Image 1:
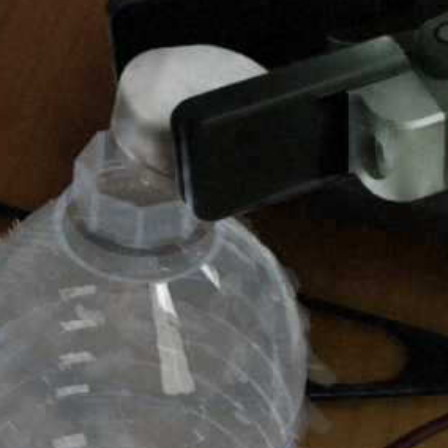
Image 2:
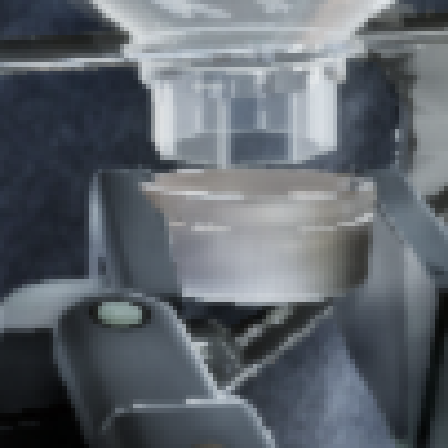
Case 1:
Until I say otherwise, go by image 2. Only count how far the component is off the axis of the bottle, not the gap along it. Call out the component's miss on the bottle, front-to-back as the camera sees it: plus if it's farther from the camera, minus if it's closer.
-8.5 mm

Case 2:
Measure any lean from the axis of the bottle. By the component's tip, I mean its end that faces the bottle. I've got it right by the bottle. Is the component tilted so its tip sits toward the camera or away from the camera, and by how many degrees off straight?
Tip away from the camera, 6°

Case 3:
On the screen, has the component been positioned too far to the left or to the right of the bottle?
It has been positioned too far to the right.

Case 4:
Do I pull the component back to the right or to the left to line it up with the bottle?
left

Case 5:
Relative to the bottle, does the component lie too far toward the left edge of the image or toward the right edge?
It lies too far toward the right edge.
